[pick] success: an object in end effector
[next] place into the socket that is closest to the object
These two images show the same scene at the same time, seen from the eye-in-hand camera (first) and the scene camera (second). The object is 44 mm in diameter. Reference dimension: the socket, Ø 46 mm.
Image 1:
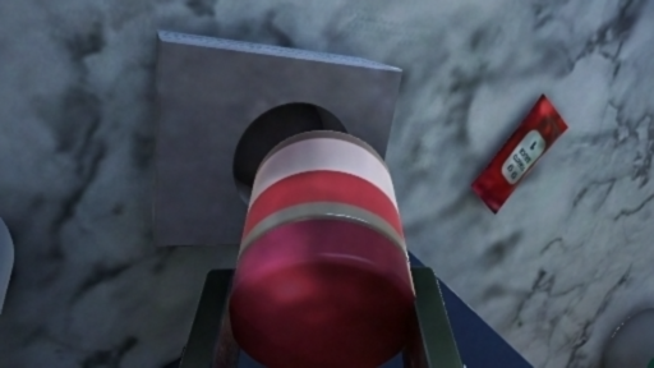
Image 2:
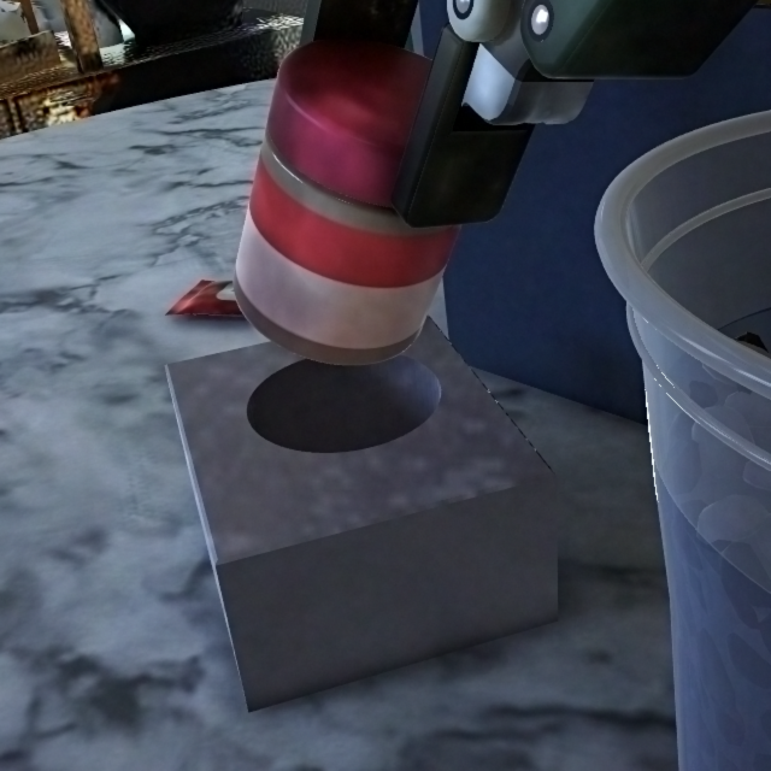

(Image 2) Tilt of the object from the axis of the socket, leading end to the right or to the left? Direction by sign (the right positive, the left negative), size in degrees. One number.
-19
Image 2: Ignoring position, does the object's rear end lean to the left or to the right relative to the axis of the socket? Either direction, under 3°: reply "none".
right
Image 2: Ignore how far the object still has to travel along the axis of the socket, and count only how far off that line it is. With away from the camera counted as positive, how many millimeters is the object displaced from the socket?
2.0 mm
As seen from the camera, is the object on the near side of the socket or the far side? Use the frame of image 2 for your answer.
far
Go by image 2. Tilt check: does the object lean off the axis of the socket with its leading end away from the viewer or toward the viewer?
away
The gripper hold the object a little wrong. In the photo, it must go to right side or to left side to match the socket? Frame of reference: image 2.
Right side
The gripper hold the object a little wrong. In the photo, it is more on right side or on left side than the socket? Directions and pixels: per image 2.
Left side
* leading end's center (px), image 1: x=322, y=187
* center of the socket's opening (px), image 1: x=295, y=165
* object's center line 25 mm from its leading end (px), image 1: x=323, y=239
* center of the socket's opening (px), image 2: x=343, y=397
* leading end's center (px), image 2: x=327, y=304
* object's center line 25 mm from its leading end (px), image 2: x=354, y=214
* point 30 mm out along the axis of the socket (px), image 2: x=328, y=282
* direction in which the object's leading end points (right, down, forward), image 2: [-0.26, 0.71, 0.65]
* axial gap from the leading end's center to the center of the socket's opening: 23.6 mm
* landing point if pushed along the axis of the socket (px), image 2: x=339, y=393
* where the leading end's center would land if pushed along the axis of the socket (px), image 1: x=301, y=163
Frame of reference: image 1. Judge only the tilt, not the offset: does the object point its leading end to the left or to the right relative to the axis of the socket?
right
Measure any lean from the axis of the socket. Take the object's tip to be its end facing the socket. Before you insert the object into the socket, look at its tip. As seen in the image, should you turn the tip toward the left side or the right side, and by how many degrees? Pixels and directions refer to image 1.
The left side, 19 degrees
